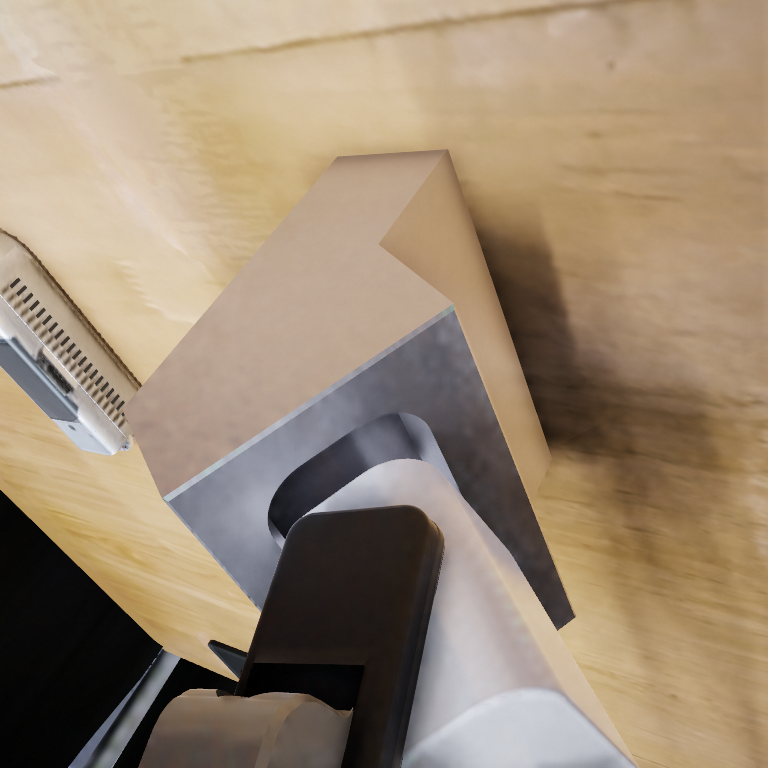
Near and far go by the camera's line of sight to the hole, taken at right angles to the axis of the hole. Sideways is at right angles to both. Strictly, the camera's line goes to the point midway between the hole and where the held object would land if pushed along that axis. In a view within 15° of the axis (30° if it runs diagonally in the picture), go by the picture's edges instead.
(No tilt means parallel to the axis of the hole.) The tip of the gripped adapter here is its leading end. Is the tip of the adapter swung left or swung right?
It's swung right.
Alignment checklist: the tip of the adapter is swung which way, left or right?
right
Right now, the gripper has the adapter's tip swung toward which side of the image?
Right
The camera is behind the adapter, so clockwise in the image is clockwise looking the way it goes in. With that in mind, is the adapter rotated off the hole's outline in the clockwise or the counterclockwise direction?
It's rotated off in the counterclockwise direction.
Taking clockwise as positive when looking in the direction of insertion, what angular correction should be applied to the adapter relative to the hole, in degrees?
10.1°
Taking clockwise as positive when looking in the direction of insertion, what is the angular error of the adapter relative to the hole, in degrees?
-10.1°
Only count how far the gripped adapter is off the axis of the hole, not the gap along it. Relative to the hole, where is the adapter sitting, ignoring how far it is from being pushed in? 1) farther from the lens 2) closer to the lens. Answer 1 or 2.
1
